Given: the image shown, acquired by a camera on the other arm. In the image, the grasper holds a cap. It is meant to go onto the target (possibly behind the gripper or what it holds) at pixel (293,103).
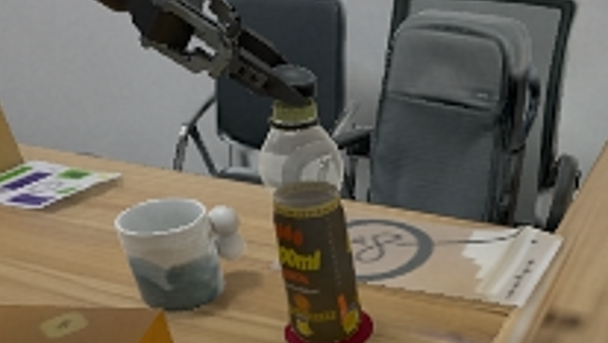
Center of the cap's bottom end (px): [291, 90]
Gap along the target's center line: 10.1 mm
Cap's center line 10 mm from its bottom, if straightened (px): [290, 77]
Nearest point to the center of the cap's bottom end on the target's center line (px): [291, 90]

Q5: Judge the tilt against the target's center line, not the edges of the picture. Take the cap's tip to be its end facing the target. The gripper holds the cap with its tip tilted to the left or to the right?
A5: The tip is tilted to the left.

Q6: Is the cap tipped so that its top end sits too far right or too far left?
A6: right

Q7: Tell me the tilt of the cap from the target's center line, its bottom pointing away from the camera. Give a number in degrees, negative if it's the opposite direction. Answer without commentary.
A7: 8
